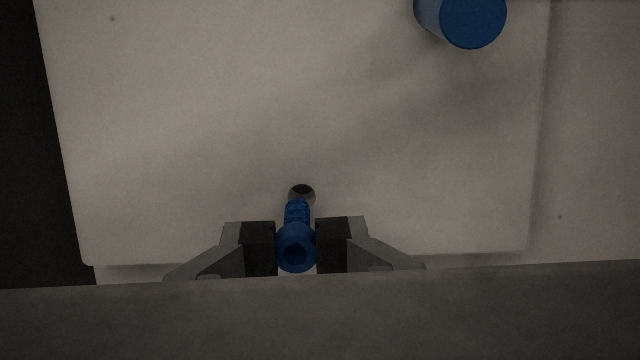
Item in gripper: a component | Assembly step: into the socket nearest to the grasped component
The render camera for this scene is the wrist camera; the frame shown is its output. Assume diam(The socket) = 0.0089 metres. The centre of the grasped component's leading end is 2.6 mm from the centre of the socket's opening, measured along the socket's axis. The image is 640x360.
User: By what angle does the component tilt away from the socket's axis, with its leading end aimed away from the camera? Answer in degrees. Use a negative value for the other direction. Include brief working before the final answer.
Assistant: If it were straight, the component would be seen about 23° from end-on
It's seen about 27° from end-on
Its rear end leans 27 - 23 = 4° away from the camera, so its leading end points towards the camera
So: -4
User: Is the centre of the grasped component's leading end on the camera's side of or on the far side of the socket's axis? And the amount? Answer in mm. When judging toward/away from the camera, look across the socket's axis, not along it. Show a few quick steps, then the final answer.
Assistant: Leading end at (297,209), socket at (301,197)
Gap along the axis ≈ 2.6 mm
Pushed straight in, it lands at (297,206)
Its miss has a component of 9.1 px away from the camera
Scale that way ≈ 2.84 px/mm
Offset = 9.1 / 2.84 = 3.2 mm
So: 3.2 mm to the far side
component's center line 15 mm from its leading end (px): (296,231)
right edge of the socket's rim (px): (315,198)
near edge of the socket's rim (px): (302,184)
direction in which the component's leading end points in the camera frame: [-0.01, -0.41, 0.91]
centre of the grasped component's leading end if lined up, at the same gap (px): (301,200)
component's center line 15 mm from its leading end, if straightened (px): (296,228)
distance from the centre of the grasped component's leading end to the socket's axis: 3.4 mm
